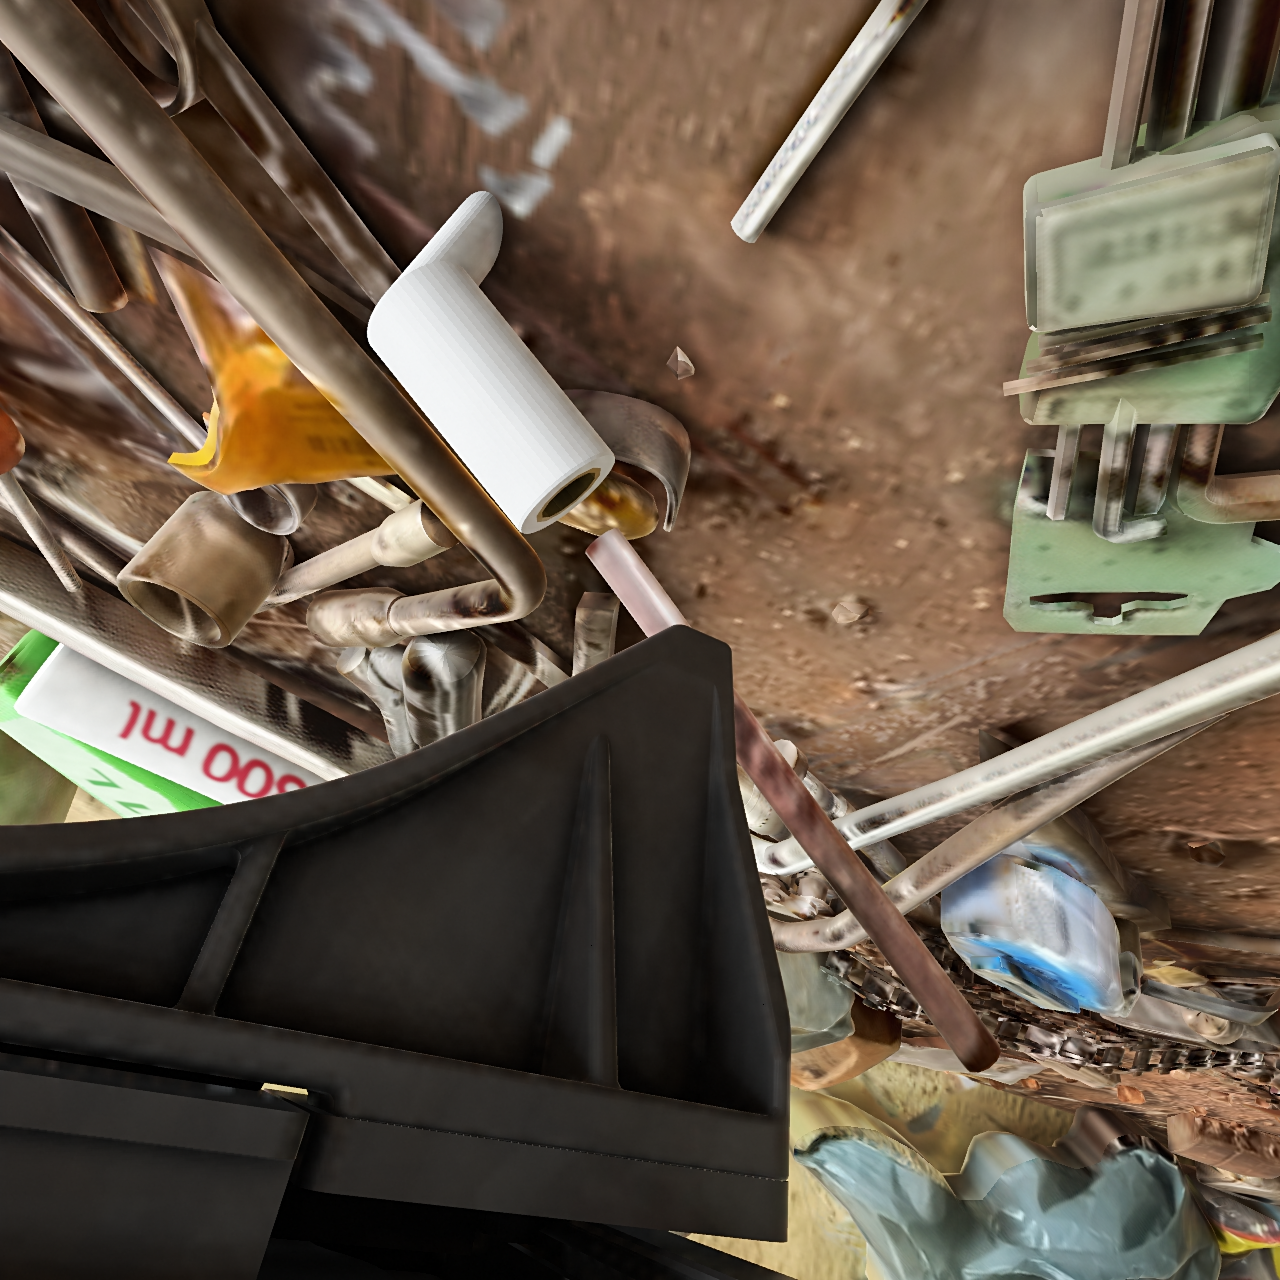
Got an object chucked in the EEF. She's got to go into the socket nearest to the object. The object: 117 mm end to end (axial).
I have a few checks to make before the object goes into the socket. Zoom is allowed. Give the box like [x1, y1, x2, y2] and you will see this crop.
[460, 360, 720, 620]
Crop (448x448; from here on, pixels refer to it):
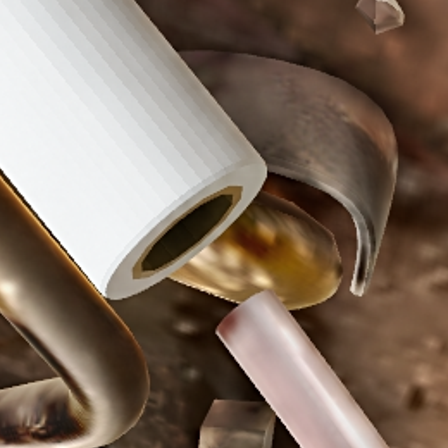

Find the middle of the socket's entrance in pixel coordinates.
(187, 233)

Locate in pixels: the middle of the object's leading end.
(244, 311)

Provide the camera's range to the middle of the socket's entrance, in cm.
14.2 cm

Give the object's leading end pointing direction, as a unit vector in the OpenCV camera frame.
[-0.59, -0.80, 0.08]

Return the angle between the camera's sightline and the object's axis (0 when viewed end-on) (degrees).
77

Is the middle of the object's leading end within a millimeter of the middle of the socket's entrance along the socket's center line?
no

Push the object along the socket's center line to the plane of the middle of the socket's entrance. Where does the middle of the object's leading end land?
(187, 241)

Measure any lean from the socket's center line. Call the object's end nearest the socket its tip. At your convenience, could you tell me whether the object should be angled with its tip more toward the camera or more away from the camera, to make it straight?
Toward

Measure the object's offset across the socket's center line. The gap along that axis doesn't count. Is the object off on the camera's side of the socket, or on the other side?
the other side

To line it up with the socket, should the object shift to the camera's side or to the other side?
the camera's side

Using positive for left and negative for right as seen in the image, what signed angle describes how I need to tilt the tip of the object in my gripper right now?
2°
